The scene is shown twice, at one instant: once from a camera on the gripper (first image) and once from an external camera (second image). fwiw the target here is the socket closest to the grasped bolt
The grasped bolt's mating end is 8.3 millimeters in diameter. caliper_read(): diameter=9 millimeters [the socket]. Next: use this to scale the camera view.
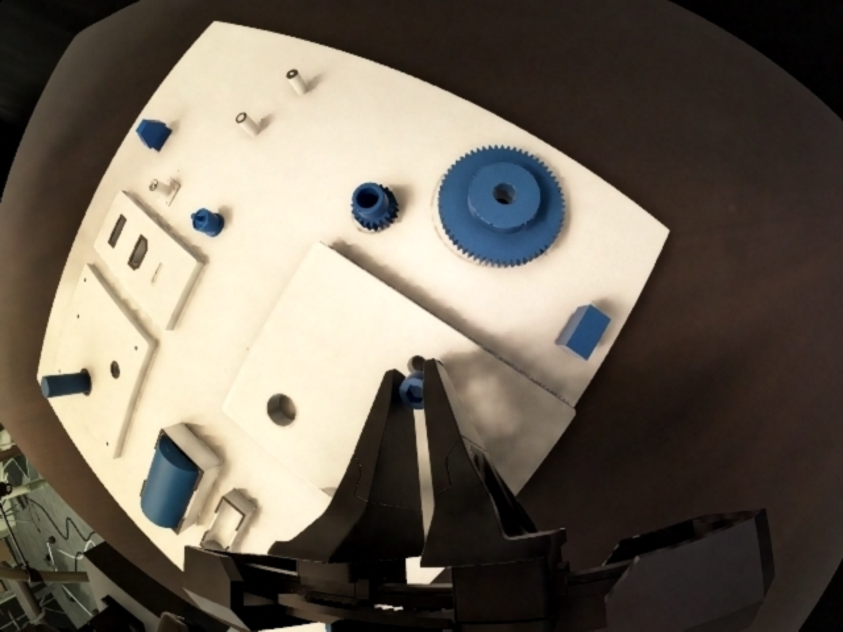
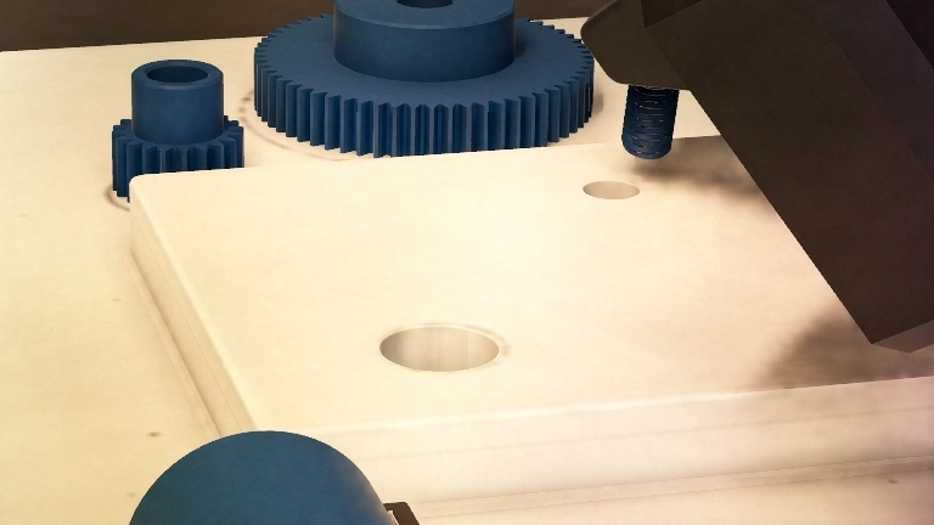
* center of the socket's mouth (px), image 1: (417,365)
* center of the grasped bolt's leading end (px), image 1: (434,367)
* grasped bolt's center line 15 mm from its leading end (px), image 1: (425,380)
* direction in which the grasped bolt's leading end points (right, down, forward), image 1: [0.28, -0.21, 0.94]
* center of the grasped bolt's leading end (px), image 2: (646,143)
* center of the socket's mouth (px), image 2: (611,189)
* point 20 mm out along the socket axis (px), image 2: (615,70)
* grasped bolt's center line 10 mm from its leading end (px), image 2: (653,94)
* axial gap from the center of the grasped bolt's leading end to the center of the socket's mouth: 5.8 mm
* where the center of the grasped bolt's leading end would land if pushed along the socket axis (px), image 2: (644,177)
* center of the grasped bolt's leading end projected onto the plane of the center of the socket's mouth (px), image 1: (435,366)

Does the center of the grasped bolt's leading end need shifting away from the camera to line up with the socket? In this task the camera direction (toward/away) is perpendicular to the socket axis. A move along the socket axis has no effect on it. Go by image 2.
no

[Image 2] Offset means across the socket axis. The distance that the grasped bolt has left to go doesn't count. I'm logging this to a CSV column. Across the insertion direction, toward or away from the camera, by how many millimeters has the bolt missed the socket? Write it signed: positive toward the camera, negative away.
-6.3

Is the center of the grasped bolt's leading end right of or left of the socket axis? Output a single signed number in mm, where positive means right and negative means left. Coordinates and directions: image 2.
5.3

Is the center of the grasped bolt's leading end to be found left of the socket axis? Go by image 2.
no

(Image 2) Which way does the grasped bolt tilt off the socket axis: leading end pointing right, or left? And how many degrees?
4° left

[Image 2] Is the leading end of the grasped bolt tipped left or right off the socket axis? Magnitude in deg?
4° left

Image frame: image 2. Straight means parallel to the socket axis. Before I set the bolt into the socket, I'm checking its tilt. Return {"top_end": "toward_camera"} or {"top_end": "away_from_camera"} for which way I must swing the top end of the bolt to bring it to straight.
{"top_end": "away_from_camera"}
